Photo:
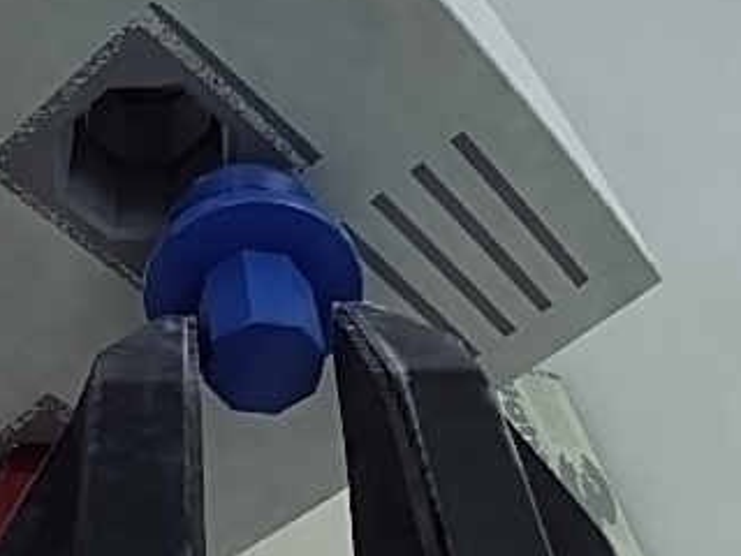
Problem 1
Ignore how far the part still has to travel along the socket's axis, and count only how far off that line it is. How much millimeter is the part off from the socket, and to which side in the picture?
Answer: 11.0 mm to the right
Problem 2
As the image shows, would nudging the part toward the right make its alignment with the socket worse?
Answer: Yes
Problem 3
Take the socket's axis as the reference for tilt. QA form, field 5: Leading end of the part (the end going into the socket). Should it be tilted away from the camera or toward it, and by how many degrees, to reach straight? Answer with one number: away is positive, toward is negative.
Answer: -5.5°
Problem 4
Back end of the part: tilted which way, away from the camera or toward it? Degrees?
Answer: Toward the camera, 5.5°
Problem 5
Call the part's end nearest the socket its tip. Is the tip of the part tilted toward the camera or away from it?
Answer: away
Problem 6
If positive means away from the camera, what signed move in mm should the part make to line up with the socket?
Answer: -8.0 mm
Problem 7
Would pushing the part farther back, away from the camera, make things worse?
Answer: Yes
